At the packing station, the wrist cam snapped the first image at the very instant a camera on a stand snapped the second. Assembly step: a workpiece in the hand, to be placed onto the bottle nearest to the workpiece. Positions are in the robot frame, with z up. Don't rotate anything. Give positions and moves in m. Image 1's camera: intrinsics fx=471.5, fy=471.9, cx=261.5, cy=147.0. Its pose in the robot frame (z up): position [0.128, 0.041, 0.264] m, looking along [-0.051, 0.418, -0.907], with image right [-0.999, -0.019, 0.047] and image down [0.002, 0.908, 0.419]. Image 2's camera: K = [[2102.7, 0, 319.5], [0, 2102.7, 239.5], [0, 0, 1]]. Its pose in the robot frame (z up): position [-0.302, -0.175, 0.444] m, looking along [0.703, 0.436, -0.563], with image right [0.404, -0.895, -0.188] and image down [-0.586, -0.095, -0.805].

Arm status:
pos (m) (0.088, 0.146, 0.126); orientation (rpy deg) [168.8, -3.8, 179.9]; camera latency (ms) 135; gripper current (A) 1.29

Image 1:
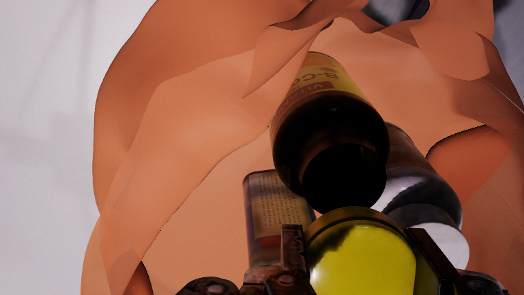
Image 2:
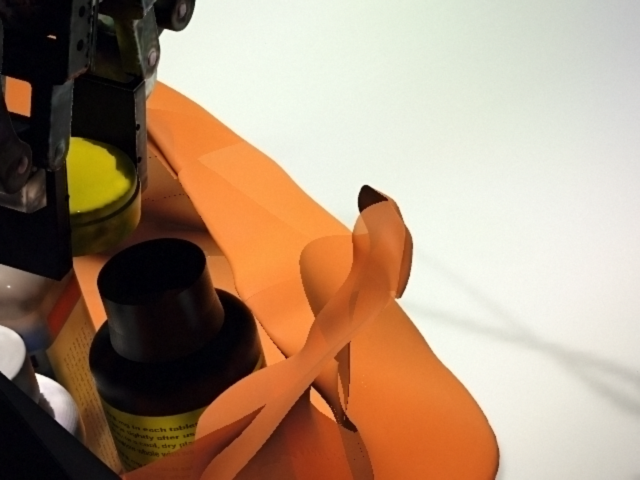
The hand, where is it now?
(0.088, 0.146, 0.126)

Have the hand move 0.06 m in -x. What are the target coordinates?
(0.028, 0.146, 0.126)

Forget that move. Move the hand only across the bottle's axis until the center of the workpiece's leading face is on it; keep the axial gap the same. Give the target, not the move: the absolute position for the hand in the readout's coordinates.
(0.089, 0.125, 0.126)
